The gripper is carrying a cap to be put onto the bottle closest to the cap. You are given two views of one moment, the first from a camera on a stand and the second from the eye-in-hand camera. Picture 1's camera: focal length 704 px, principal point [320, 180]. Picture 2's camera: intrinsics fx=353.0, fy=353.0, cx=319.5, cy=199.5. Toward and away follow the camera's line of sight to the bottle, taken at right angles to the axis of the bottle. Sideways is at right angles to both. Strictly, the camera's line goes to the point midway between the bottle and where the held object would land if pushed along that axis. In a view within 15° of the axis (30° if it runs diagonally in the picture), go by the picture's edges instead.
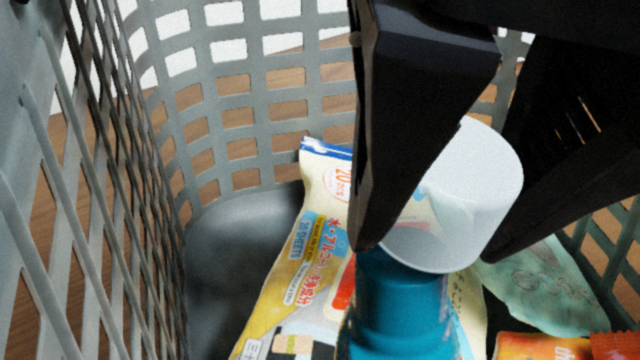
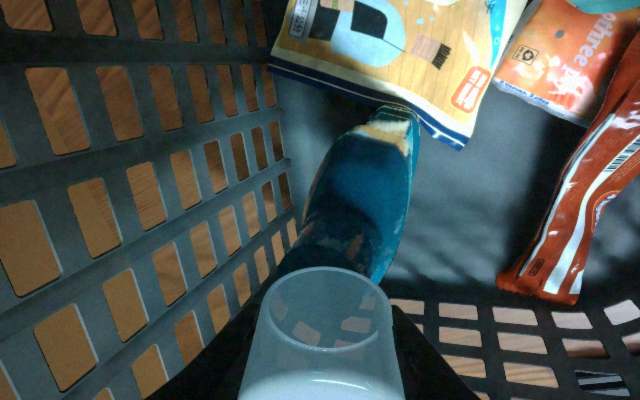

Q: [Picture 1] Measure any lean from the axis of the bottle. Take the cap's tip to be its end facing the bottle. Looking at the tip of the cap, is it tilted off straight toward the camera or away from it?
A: Away

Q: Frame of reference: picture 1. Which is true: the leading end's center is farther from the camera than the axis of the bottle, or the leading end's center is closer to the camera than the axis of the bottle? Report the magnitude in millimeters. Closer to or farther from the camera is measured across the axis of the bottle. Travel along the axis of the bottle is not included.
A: farther, 1.0 mm

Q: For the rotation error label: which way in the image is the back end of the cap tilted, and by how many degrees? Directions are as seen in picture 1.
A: Right, 16°

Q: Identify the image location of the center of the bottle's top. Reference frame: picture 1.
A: [402, 251]

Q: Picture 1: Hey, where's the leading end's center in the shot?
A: [423, 224]

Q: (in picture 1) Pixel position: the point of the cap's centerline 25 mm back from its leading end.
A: [457, 158]

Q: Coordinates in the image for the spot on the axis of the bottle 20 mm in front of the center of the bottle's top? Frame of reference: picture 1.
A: [405, 192]

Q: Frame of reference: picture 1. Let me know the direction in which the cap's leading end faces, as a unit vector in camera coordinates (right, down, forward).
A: [-0.23, 0.68, 0.69]

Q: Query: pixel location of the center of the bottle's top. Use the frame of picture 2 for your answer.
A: [317, 287]

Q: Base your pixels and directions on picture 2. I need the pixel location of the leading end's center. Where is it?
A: [326, 312]

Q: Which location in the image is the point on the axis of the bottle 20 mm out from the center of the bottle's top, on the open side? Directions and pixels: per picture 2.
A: [291, 336]

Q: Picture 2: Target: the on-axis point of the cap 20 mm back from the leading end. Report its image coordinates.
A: [322, 390]

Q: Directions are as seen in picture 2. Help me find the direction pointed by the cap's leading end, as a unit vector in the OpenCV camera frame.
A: [0.06, -0.54, 0.84]

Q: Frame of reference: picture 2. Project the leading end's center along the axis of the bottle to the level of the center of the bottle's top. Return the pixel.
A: [335, 291]

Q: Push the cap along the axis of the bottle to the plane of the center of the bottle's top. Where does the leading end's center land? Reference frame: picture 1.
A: [421, 250]

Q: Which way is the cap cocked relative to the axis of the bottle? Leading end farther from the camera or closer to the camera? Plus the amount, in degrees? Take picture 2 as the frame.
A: closer, 7°
